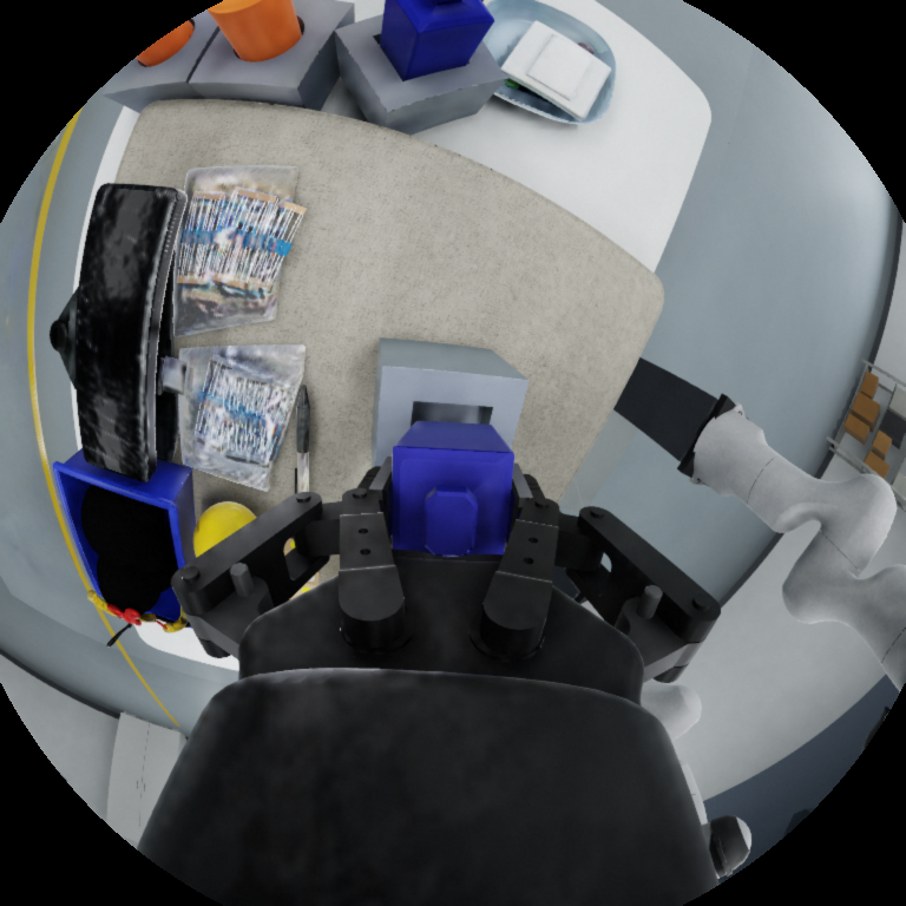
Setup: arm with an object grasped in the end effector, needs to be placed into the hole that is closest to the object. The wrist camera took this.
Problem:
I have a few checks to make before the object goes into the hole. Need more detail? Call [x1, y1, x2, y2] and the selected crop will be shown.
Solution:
[300, 300, 680, 680]
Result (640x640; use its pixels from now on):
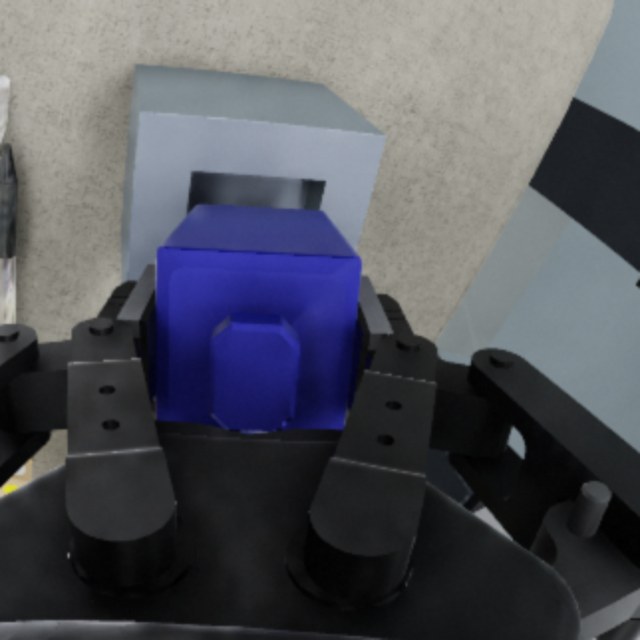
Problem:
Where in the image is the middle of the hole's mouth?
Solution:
(250, 237)
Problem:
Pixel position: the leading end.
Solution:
(257, 270)
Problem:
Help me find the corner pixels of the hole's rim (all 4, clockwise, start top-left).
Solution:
(191, 170), (326, 179), (300, 293), (177, 291)
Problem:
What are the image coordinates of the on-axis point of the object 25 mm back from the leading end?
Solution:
(256, 288)
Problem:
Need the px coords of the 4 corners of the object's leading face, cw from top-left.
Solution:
(195, 203), (325, 210), (315, 333), (191, 327)
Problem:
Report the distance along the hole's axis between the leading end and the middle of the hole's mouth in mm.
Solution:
16.8 mm
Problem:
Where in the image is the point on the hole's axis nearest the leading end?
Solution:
(260, 260)
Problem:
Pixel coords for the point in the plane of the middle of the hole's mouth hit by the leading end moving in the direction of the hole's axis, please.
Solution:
(247, 246)
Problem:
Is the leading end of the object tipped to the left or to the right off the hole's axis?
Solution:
Right
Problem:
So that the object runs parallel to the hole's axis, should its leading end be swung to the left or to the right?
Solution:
Left
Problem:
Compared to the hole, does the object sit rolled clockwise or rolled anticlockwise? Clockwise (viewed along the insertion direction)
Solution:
Anticlockwise
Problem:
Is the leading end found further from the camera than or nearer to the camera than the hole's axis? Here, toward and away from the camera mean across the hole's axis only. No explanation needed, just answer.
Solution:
Further
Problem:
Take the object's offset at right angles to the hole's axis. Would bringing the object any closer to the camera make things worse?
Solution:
No
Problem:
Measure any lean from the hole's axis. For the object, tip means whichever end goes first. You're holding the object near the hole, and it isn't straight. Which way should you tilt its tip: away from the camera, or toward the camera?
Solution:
toward
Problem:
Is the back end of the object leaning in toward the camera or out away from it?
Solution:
toward
